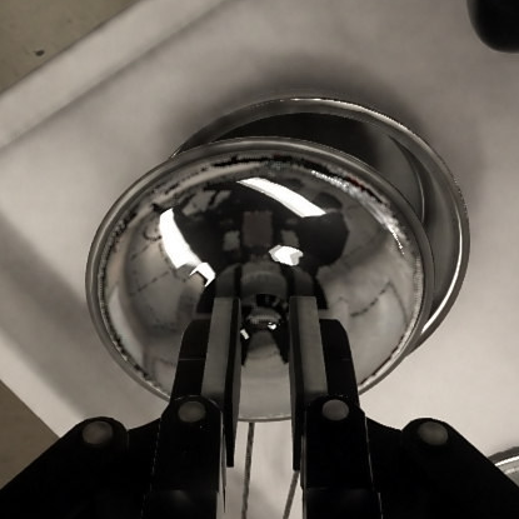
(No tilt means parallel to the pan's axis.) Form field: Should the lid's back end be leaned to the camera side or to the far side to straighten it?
The back end should be leaned 4° to the camera side.

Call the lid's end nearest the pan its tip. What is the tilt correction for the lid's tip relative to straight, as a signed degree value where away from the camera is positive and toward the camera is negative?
+4°

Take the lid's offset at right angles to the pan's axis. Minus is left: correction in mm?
12 mm

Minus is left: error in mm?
-12 mm

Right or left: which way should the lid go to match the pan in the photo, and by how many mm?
Right, 12 mm
